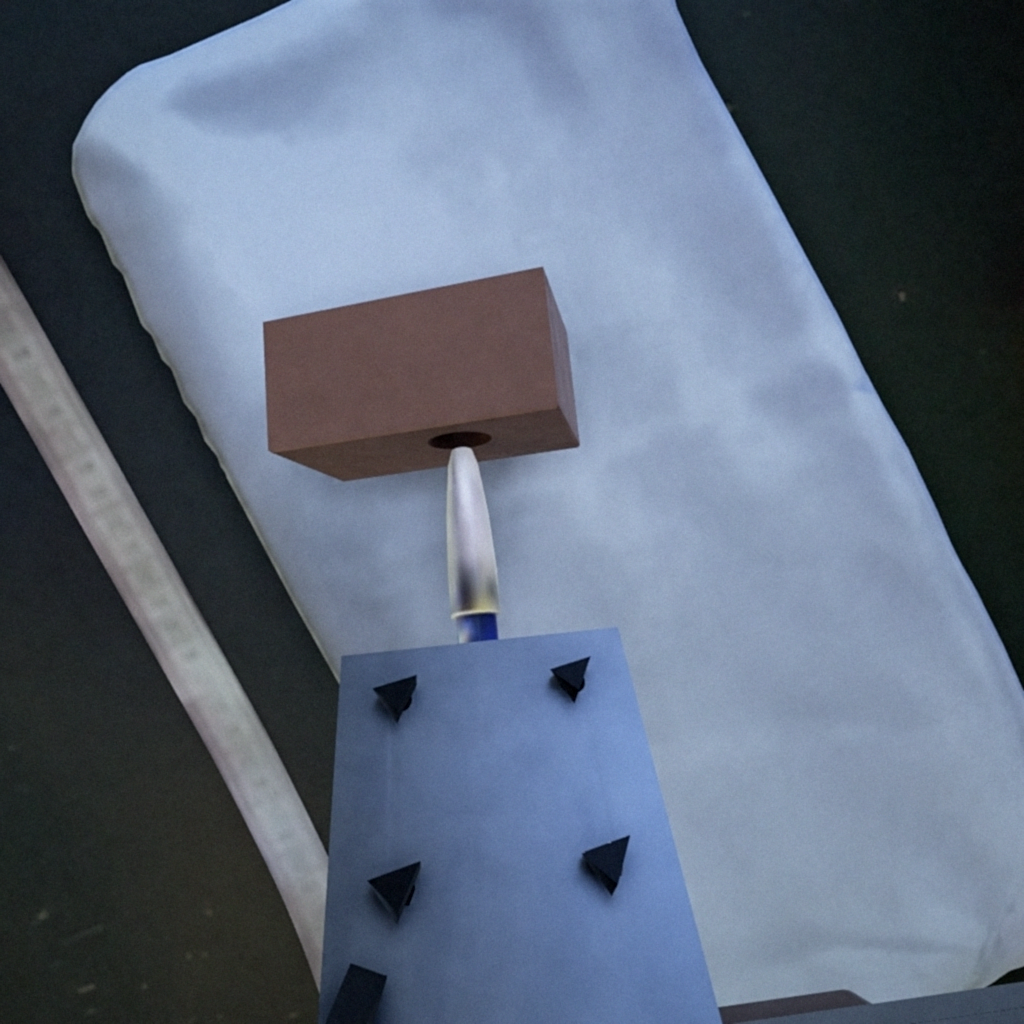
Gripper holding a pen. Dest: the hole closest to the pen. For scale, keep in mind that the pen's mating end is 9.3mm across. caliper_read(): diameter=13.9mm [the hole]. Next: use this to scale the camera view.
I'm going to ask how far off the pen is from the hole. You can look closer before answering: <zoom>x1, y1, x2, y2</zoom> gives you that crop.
<zoom>360, 400, 560, 600</zoom>
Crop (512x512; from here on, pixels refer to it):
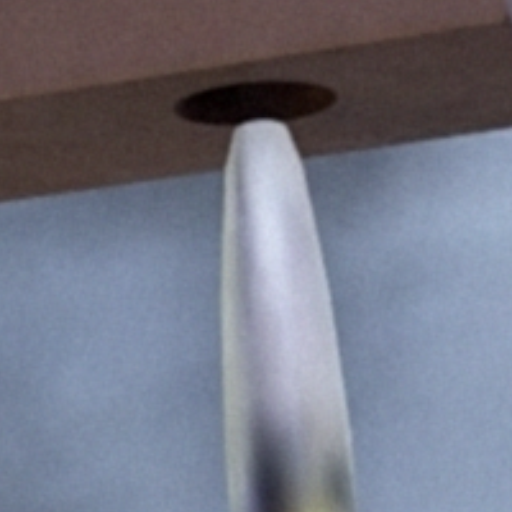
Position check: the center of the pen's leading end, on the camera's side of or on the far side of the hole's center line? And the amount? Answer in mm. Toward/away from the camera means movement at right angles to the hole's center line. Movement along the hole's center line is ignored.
Camera's side, 1.5 mm
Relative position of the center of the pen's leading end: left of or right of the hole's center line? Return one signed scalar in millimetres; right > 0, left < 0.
0.2
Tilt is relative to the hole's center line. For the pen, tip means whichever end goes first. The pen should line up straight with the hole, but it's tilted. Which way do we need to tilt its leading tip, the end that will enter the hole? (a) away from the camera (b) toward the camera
b
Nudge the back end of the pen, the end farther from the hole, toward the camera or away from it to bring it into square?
Away from it
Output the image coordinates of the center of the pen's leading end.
(259, 125)
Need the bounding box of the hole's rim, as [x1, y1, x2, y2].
[173, 80, 337, 126]
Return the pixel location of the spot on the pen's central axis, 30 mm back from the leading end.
(291, 477)
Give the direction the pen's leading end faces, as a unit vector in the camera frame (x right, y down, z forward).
[-0.10, -0.95, 0.29]
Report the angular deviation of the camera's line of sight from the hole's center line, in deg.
75 degrees
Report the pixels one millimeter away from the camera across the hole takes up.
3.1
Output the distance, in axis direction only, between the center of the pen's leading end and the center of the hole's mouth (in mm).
2.3 mm
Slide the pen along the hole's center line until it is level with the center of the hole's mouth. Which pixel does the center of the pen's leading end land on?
(257, 99)
